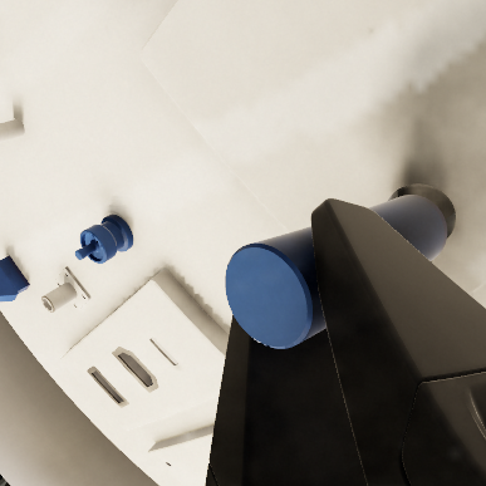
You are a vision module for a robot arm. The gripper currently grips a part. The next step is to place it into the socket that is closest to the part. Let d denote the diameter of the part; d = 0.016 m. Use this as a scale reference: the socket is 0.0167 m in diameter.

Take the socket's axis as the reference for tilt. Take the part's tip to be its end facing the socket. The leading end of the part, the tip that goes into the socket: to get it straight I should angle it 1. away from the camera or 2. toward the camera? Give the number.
2
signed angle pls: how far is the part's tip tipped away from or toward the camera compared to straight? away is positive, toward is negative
+8.4°
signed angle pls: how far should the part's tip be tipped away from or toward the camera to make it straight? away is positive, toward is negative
-8.4°
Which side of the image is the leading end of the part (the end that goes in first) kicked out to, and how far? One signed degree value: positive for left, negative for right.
-17.5°
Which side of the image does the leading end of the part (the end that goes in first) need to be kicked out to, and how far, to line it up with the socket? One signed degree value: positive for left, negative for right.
17.5°
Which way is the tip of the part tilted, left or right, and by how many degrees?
Right, 17.5 degrees
